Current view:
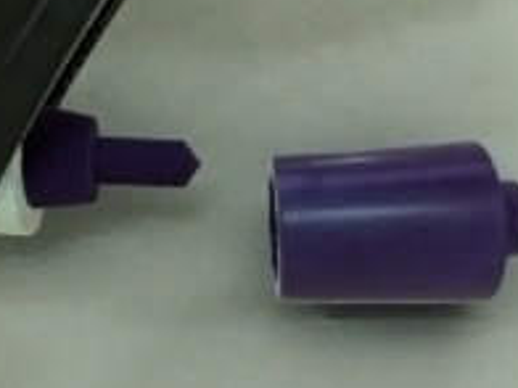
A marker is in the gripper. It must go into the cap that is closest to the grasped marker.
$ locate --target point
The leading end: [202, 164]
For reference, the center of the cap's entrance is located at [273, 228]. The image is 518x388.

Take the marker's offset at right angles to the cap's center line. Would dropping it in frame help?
Yes

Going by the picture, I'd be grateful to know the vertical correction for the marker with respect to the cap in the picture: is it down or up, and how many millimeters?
Down, 7 mm

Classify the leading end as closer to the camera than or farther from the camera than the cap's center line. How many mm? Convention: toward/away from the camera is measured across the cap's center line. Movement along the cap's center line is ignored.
Can't tell exactly from this view: somewhere between 1 mm closer and 13 mm farther. A closer look or another angle would help.

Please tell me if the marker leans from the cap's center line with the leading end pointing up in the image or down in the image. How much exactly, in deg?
0°

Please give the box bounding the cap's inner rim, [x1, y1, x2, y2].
[268, 175, 278, 282]

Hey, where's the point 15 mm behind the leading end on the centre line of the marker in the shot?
[67, 158]

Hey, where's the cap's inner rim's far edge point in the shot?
[269, 226]

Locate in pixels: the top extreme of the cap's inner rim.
[270, 174]

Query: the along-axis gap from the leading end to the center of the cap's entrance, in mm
7 mm

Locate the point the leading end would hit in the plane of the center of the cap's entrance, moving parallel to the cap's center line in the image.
[269, 165]

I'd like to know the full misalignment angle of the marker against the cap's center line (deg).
1°
